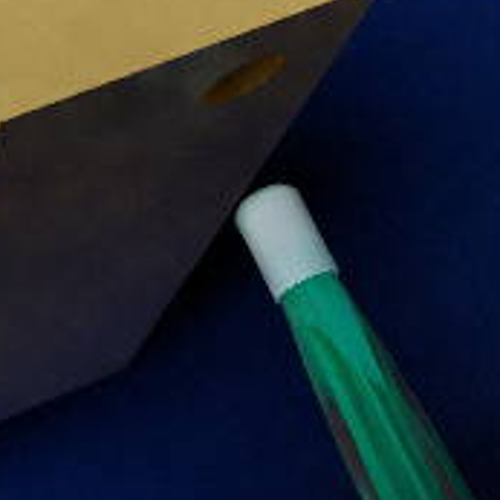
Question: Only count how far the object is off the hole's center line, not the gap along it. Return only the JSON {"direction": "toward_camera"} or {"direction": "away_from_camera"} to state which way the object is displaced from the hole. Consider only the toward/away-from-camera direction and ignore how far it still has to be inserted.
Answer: {"direction": "away_from_camera"}
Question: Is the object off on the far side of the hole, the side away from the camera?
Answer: Yes
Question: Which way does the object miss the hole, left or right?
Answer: left
